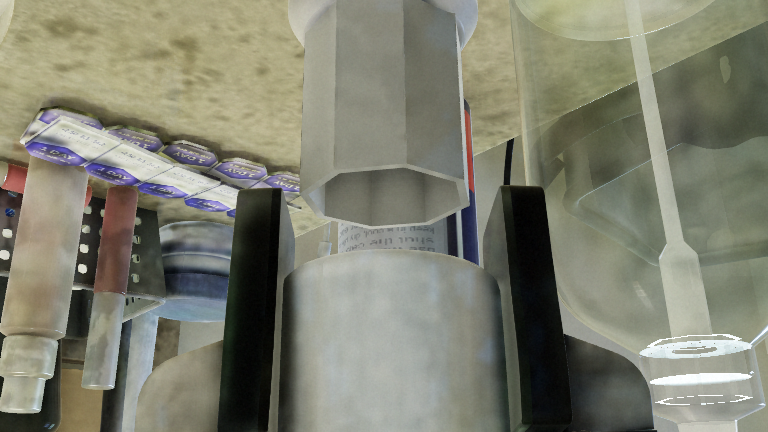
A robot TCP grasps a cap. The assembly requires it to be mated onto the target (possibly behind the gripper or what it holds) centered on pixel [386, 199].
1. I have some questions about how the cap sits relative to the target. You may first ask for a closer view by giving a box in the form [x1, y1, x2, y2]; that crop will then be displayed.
[260, 32, 660, 432]
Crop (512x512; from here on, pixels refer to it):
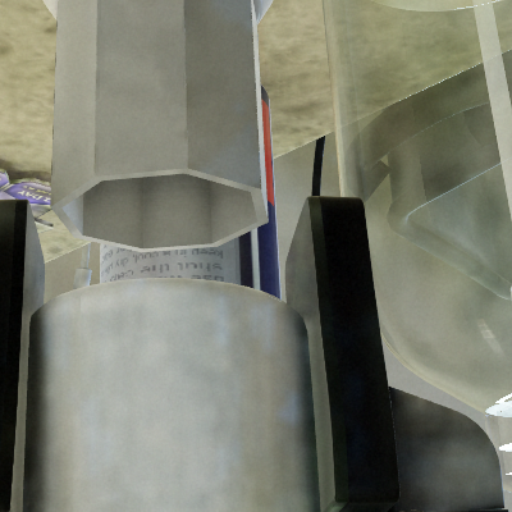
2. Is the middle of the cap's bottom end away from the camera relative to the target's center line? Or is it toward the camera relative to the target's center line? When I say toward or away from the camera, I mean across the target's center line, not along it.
Toward
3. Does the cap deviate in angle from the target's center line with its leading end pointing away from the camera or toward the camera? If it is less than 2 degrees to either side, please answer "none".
Away
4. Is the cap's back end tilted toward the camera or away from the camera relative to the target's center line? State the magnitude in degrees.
Toward, 4 degrees
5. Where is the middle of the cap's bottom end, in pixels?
(166, 322)
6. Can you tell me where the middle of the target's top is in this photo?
(161, 214)
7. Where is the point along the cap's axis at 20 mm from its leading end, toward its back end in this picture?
(167, 482)
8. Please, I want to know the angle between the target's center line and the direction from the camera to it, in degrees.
68 degrees
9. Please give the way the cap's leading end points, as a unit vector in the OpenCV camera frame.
[0.00, -0.91, 0.42]
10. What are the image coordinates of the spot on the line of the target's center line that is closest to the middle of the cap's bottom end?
(163, 326)
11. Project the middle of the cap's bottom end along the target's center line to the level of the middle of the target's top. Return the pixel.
(164, 208)
